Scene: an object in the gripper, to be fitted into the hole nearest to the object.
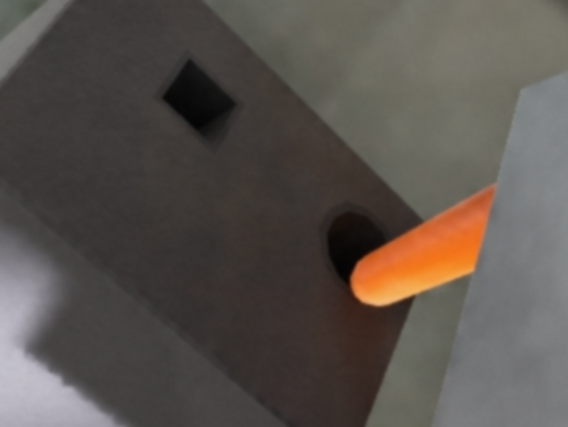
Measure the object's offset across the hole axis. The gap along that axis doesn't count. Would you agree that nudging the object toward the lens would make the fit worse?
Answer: Yes
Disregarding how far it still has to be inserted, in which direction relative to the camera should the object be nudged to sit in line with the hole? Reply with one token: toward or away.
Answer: away
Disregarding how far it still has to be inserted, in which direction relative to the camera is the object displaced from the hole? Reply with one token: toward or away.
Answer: toward
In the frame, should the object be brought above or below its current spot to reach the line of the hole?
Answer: Above
